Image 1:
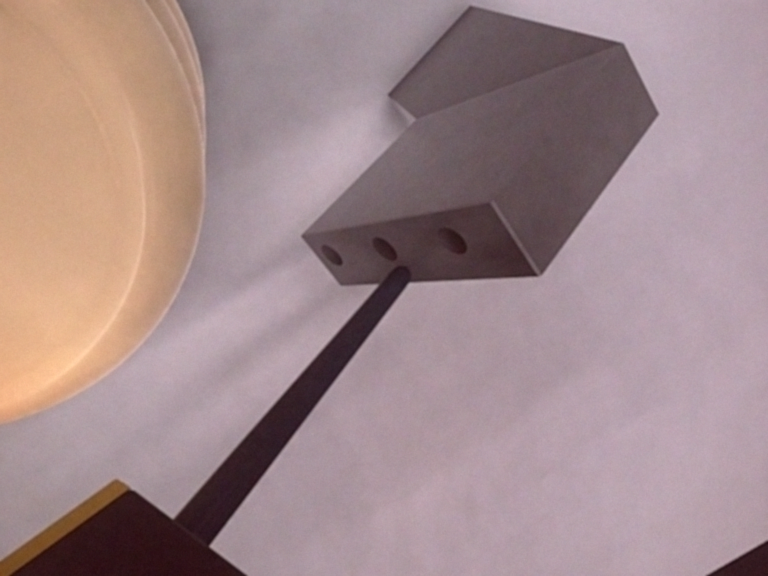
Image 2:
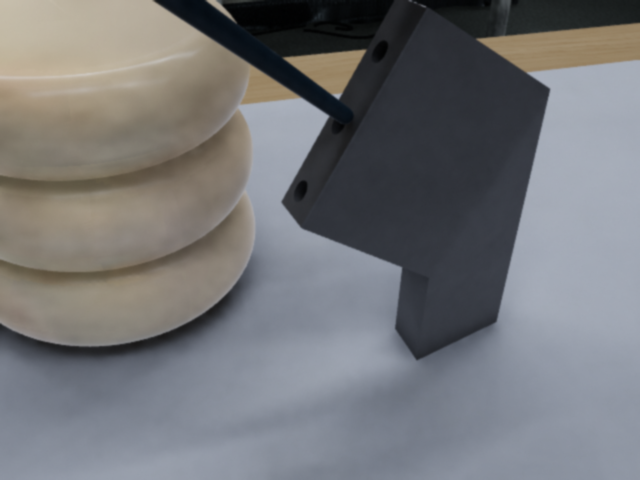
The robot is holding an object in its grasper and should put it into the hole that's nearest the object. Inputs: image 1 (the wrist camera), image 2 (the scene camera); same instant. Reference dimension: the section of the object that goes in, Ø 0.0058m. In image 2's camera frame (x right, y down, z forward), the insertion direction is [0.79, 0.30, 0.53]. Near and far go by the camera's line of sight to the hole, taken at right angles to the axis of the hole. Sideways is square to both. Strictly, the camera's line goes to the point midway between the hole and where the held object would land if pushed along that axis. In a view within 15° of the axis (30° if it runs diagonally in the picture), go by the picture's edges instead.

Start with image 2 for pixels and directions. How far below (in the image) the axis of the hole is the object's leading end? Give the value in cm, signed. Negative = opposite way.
-0.23

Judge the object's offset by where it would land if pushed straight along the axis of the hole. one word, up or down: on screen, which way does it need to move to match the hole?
down

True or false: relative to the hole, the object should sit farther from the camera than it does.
True

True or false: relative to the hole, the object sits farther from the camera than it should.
False

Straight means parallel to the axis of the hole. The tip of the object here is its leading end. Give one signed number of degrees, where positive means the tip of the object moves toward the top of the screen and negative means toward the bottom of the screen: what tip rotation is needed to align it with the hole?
7

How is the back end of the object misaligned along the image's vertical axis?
Tilted up

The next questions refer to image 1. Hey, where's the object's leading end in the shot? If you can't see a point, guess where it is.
x=406, y=270

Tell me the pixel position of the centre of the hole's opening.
x=384, y=249

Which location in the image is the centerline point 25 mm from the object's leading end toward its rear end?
x=336, y=355

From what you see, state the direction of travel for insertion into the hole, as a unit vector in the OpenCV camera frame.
[0.59, -0.68, 0.43]

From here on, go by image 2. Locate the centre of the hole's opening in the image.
x=338, y=123

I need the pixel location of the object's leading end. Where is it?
x=350, y=119

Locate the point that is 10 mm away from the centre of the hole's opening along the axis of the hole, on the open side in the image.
x=309, y=108

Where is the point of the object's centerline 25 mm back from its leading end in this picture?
x=277, y=68

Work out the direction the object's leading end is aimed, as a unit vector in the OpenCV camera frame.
[0.74, 0.41, 0.53]

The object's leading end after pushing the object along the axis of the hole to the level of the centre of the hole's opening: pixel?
x=352, y=120

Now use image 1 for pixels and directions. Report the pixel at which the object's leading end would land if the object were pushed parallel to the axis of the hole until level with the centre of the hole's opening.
x=407, y=268
